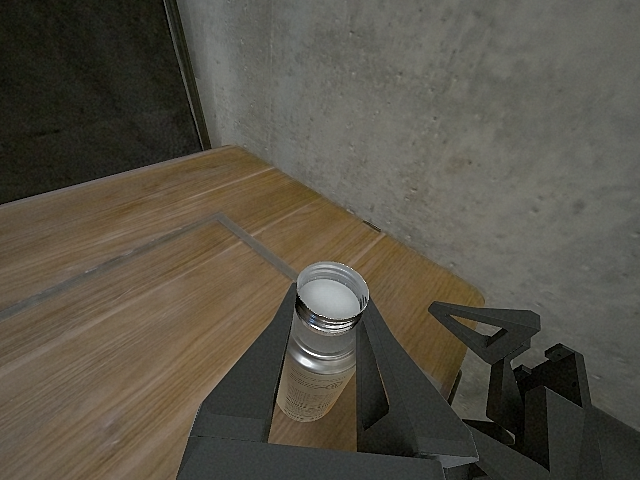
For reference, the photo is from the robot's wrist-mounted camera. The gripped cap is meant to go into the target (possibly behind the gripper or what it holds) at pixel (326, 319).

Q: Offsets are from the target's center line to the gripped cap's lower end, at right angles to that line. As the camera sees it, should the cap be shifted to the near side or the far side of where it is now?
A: the far side
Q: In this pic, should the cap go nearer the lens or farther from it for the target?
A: Farther
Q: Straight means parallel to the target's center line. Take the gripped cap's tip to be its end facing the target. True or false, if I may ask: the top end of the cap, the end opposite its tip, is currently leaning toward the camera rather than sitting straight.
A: False
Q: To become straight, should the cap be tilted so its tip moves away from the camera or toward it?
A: It should be tilted so its tip moves away from the camera.
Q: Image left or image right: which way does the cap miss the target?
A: Image left
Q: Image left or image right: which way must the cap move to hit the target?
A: Image right
